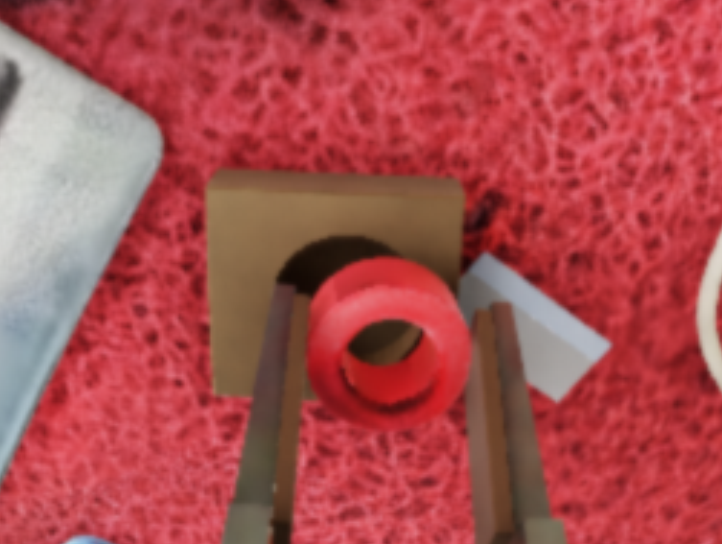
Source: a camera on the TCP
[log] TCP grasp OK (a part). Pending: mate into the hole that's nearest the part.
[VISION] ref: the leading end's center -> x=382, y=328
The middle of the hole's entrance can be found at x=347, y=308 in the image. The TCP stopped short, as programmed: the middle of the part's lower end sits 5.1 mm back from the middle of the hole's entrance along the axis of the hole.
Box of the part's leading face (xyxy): [304, 255, 459, 395]
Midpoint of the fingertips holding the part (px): x=389, y=325
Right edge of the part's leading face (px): x=459, y=326
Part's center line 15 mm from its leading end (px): x=390, y=362
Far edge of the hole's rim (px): x=347, y=376
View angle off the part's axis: 25°
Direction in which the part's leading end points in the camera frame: [-0.14, -0.20, 0.97]
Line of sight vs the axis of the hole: 24°
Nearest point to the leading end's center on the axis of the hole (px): x=347, y=318
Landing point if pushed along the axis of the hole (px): x=382, y=317

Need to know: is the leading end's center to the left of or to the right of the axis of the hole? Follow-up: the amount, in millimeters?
Right, 7 mm

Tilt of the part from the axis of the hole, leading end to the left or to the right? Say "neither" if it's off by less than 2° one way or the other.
Left

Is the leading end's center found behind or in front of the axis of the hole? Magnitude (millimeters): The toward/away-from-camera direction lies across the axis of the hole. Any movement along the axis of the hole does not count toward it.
Behind, 2 mm

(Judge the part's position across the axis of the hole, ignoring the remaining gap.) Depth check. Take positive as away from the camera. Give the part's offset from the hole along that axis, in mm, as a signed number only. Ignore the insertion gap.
+2
